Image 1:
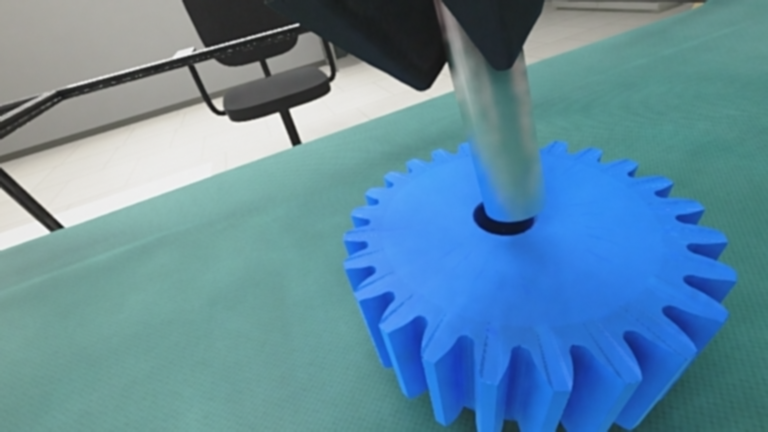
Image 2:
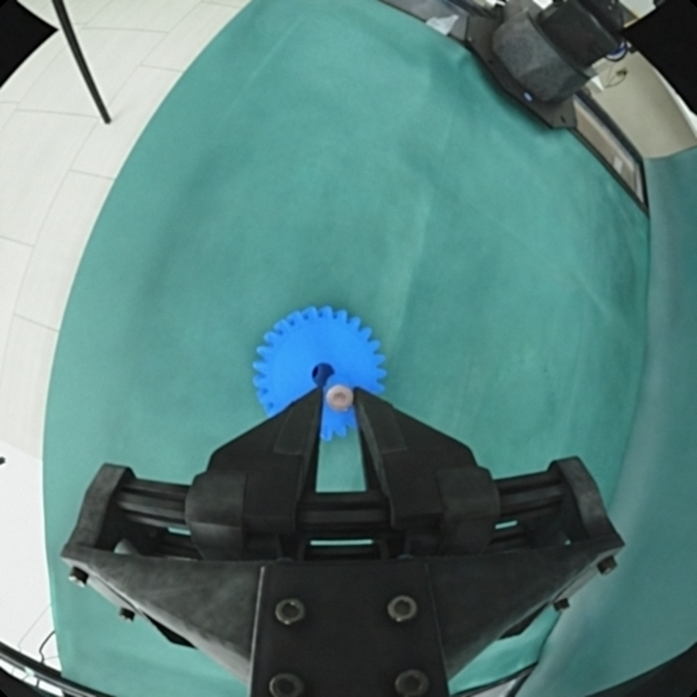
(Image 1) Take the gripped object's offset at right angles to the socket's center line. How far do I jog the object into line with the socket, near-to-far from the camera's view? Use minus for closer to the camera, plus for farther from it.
+7.3 mm

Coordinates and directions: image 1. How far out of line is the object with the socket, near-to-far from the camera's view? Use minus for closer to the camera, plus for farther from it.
-7.3 mm

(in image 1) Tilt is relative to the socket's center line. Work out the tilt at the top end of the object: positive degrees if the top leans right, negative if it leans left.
-13°

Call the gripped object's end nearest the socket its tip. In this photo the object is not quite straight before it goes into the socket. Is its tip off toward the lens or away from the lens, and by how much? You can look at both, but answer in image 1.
Toward the lens, 7°

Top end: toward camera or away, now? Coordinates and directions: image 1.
away

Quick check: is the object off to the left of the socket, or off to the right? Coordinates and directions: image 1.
It's off to the right.
